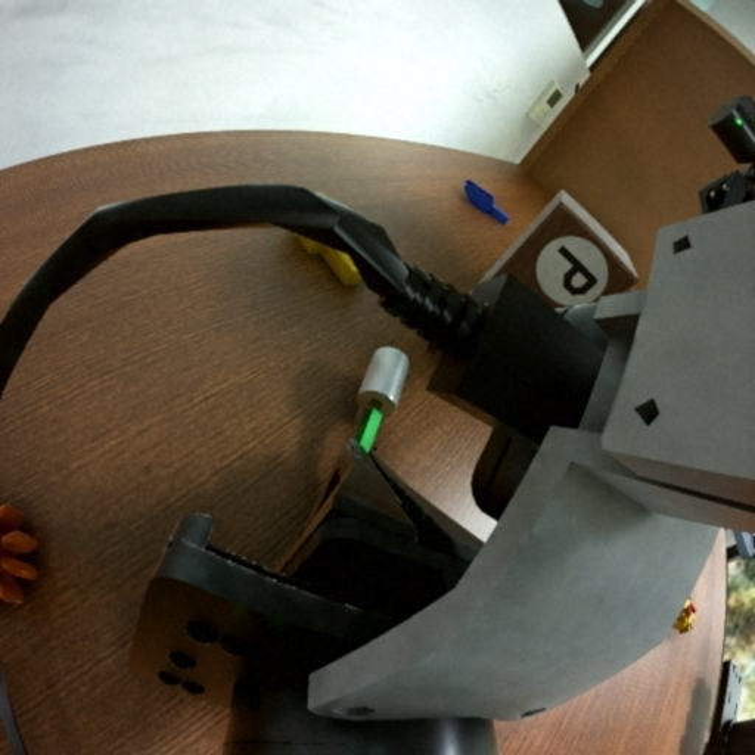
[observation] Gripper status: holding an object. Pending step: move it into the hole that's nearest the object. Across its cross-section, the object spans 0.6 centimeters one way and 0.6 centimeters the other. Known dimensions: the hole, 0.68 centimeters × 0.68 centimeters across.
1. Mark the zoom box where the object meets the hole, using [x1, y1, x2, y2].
[310, 350, 460, 500]
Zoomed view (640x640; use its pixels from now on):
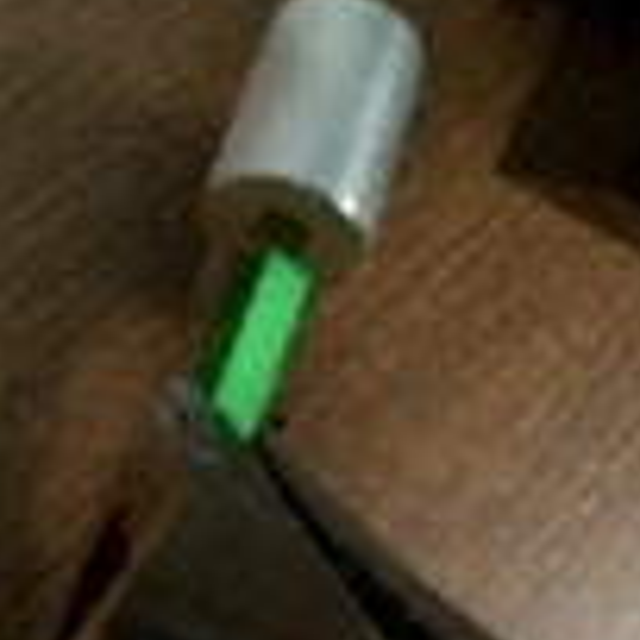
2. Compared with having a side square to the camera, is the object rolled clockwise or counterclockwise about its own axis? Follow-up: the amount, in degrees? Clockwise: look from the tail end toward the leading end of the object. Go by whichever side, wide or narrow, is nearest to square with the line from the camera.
Hard to tell from this view: somewhere between 63° clockwise and 22° clockwise. A closer look or another angle would help.
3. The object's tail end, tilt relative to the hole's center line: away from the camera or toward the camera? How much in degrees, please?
away, 5°
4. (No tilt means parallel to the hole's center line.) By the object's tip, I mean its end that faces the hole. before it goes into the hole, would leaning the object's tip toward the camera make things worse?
yes
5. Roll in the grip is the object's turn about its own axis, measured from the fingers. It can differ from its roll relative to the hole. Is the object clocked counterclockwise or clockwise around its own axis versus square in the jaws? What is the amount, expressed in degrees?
Unclear from this view: probably between 21° clockwise and 20° counterclockwise. A closer look or another angle would help.
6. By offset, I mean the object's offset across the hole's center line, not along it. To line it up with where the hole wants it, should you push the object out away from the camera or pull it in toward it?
Pull in
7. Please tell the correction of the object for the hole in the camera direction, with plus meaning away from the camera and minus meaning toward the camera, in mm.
-3.3 mm
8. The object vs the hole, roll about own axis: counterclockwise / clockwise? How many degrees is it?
Hard to tell from this view: somewhere between 22° clockwise and 19° counterclockwise. A closer look or another angle would help.
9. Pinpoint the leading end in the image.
(278, 254)
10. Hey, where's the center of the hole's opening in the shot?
(282, 233)
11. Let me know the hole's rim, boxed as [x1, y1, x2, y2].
[240, 202, 325, 263]
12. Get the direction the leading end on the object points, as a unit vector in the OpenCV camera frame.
[0.29, -0.74, 0.61]
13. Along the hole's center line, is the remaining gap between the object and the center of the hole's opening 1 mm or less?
yes
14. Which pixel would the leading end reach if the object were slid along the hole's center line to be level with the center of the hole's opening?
(278, 252)
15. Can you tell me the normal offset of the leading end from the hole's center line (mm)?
3.3 mm
